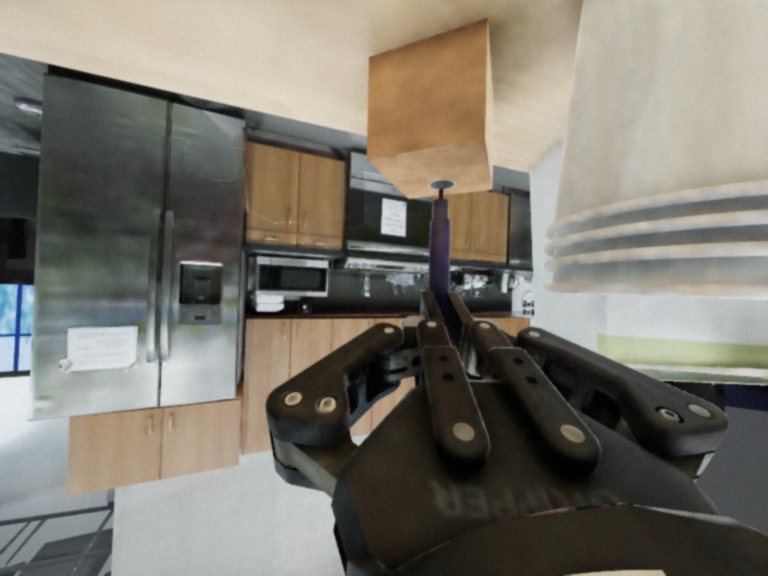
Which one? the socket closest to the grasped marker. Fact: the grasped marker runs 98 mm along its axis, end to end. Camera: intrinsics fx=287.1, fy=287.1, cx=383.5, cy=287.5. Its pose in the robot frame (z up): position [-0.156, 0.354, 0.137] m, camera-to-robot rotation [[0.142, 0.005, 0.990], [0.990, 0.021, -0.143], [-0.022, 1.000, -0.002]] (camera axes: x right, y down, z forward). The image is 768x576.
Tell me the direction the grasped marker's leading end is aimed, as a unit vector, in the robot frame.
[0.02, 0.00, -1.00]
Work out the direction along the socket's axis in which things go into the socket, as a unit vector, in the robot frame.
[0.00, 0.00, -1.00]
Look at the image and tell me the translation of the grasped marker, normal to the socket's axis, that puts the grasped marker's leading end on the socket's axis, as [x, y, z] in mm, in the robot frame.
[3.3, 0.6, 0.0]
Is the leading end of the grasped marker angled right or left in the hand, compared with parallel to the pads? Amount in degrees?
0°
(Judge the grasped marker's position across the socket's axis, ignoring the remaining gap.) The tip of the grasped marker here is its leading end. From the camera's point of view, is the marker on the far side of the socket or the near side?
The near side
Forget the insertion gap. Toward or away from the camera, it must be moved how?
Away from the camera
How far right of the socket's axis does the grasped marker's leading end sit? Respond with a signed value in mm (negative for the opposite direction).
-0.5
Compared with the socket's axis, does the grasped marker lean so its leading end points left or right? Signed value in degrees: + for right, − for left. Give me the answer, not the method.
0
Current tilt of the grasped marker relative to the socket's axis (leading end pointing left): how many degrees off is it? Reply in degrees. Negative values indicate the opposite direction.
0
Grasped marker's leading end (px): (441, 188)
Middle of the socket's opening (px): (442, 184)
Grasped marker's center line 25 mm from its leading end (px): (440, 231)
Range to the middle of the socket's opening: 18.3 cm
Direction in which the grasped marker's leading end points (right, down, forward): [0.03, -1.00, 0.02]
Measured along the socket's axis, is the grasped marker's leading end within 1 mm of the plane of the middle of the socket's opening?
No
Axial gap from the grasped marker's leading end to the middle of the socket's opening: 3.1 mm
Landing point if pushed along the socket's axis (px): (441, 182)
